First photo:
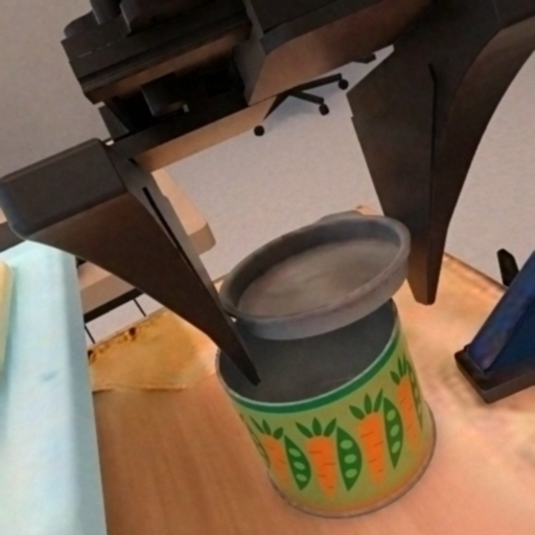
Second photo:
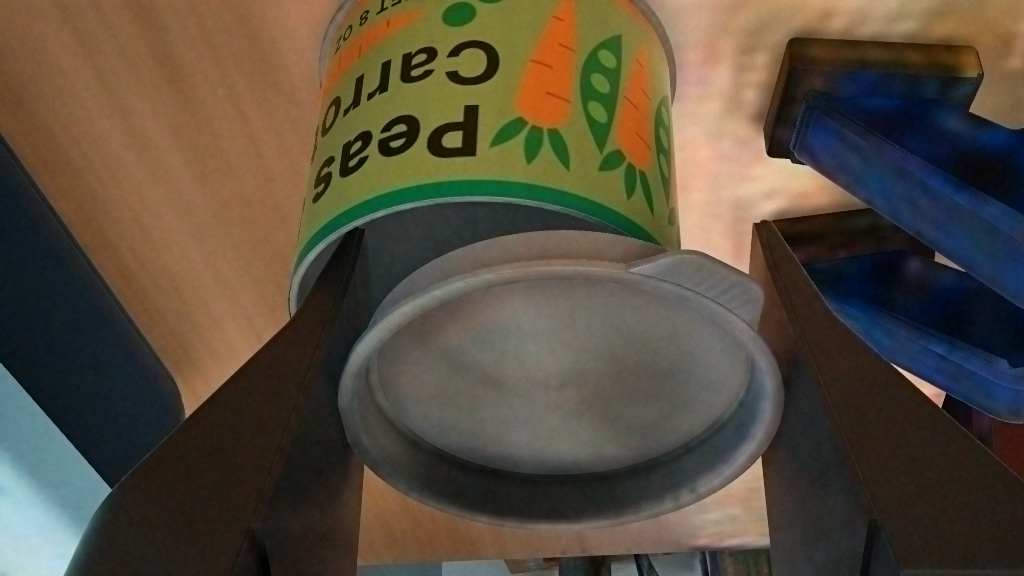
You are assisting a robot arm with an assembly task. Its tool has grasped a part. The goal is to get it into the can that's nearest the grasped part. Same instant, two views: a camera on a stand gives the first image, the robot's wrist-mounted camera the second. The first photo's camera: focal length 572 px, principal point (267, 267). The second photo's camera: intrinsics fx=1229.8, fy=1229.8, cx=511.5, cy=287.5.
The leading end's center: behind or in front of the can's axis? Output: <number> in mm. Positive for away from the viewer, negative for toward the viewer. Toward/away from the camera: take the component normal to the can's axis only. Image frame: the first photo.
+6
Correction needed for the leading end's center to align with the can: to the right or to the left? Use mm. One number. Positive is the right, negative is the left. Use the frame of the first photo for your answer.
-11
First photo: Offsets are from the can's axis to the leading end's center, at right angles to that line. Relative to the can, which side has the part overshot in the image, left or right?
Right
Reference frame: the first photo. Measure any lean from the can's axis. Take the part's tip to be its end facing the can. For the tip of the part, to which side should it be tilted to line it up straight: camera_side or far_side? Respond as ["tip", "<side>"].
["tip", "far_side"]
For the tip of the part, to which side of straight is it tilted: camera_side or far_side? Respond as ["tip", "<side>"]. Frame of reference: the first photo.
["tip", "camera_side"]
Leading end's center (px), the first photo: (320, 286)
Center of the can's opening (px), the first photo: (303, 333)
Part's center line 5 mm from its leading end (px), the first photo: (315, 273)
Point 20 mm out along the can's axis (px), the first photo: (283, 286)
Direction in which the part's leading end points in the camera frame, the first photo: [0.35, 0.85, 0.39]
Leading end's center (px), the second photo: (558, 365)
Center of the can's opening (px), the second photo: (486, 323)
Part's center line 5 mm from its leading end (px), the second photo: (559, 391)
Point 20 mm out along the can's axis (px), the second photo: (482, 432)
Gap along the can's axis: 11 mm
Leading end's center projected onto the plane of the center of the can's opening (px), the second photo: (559, 305)
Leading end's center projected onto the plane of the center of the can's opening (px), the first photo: (329, 311)
